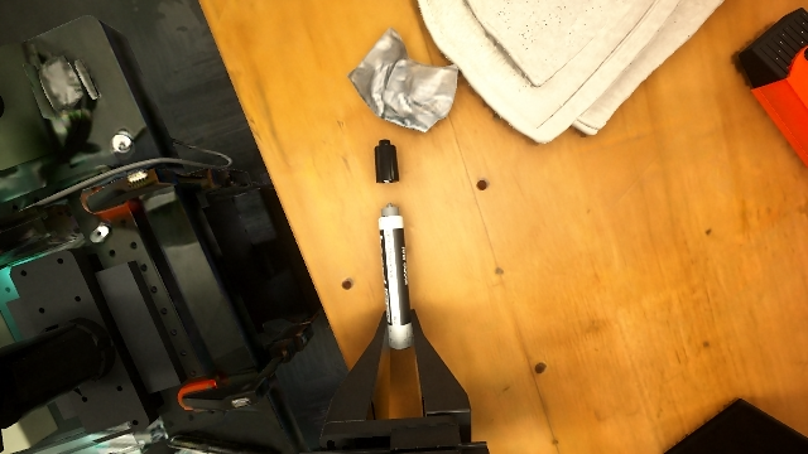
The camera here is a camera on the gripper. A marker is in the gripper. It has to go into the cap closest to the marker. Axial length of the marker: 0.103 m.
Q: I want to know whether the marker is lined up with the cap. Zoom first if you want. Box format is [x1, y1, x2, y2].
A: [320, 140, 450, 270]
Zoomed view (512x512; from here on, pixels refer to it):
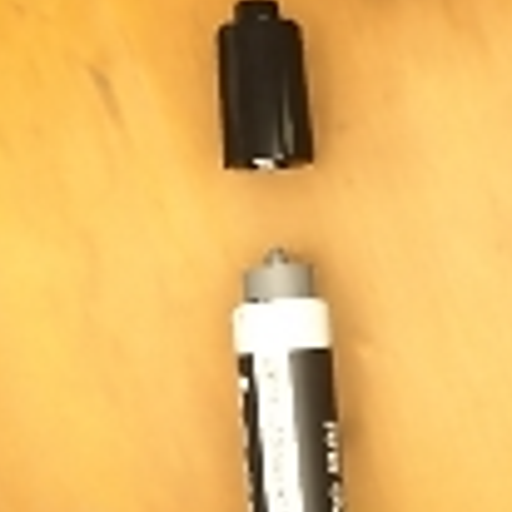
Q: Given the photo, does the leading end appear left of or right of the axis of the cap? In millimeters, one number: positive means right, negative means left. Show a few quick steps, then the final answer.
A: Leading end at (275, 247), cap at (270, 166)
Gap along the axis ≈ 14.9 mm
Pushed straight in, it lands at (268, 166)
Its miss has a component of 1.6 px left
Scale that way ≈ 5.41 px/mm
Offset = 1.6 / 5.41 = 0.3 mm
Final answer: -0.3
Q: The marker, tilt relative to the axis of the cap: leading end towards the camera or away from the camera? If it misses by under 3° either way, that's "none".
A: Away
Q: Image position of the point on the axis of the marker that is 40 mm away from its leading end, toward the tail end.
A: (293, 461)
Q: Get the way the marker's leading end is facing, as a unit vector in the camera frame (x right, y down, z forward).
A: [-0.09, -1.00, 0.04]
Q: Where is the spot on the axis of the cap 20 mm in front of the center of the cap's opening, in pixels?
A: (279, 274)
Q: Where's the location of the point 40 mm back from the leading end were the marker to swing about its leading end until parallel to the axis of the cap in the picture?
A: (293, 457)
